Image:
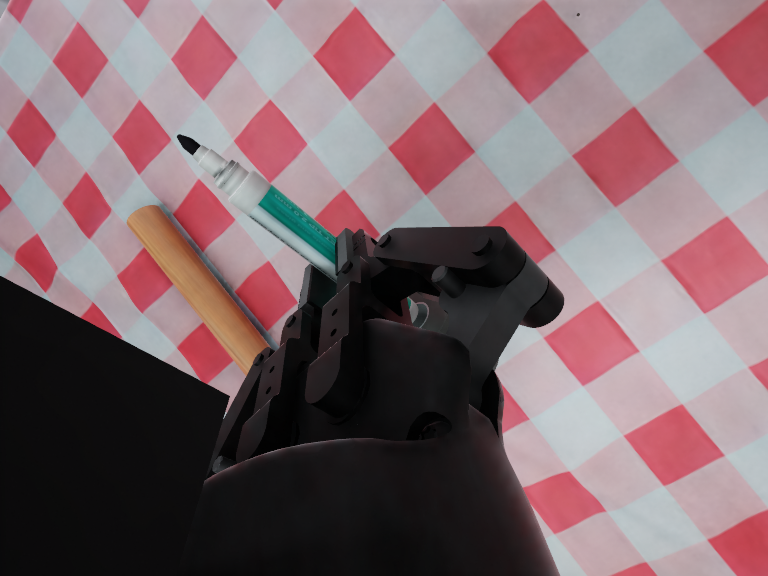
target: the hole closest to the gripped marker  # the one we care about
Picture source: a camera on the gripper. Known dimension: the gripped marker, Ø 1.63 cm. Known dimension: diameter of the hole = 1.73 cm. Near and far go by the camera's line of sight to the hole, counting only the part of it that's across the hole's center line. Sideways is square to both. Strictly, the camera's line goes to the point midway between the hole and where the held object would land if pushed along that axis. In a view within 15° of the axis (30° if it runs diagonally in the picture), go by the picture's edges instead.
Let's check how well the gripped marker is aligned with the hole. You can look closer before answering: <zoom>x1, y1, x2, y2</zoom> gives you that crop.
<zoom>370, 250, 470, 350</zoom>
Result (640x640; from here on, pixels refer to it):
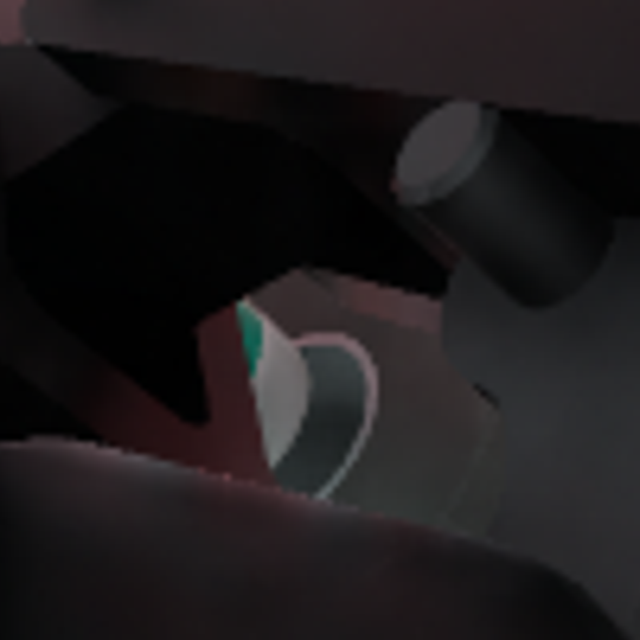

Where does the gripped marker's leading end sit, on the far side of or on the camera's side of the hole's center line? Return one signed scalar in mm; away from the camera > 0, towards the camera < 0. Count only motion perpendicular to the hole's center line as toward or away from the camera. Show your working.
Leading end at [244, 431], hole at [280, 435]
Gap along the axis ≈ 1.6 mm
Pushed straight in, it lands at [257, 442]
Its miss has a component of 13.7 px away from the camera
Scale that way ≈ 7.45 px/mm
Offset = 13.7 / 7.45 = 1.8 mm
Final answer: 1.8

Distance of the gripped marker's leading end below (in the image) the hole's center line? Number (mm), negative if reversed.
1.5
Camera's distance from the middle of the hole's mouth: 20.4 cm
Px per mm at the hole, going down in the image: 12.6
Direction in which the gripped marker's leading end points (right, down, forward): [0.70, 0.56, 0.45]
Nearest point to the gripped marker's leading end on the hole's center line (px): [267, 424]
